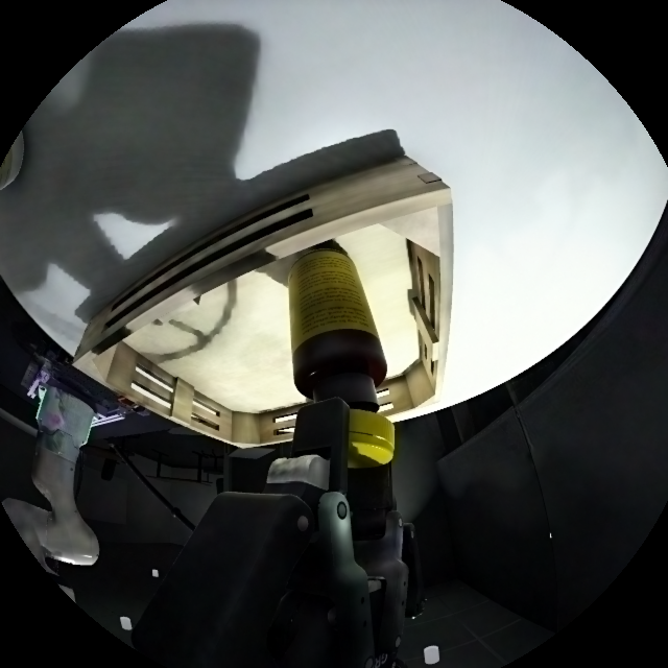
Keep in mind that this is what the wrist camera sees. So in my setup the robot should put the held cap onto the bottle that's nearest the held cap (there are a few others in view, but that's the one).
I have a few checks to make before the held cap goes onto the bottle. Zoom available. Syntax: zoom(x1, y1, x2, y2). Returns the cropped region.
zoom(270, 350, 420, 500)
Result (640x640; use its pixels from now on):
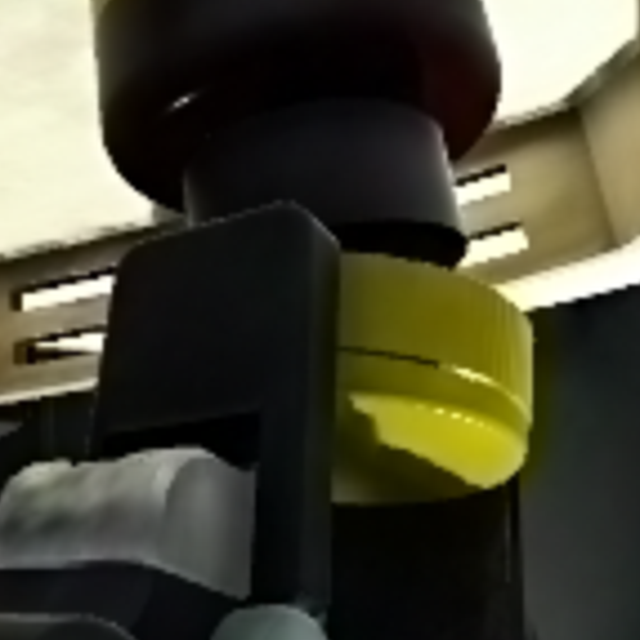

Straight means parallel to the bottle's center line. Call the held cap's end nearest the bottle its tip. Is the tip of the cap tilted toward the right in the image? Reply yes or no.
yes

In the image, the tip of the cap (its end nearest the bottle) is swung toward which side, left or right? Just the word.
right

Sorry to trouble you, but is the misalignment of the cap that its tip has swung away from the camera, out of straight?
Yes

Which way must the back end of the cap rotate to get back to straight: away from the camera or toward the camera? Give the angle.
Away from the camera, 9°
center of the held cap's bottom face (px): x=347, y=334
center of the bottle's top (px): x=334, y=275
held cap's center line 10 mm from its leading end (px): x=339, y=419
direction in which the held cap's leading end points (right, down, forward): [0.12, -0.71, 0.69]
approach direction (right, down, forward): [-0.15, -0.78, 0.60]
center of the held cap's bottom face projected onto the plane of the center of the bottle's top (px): x=333, y=260
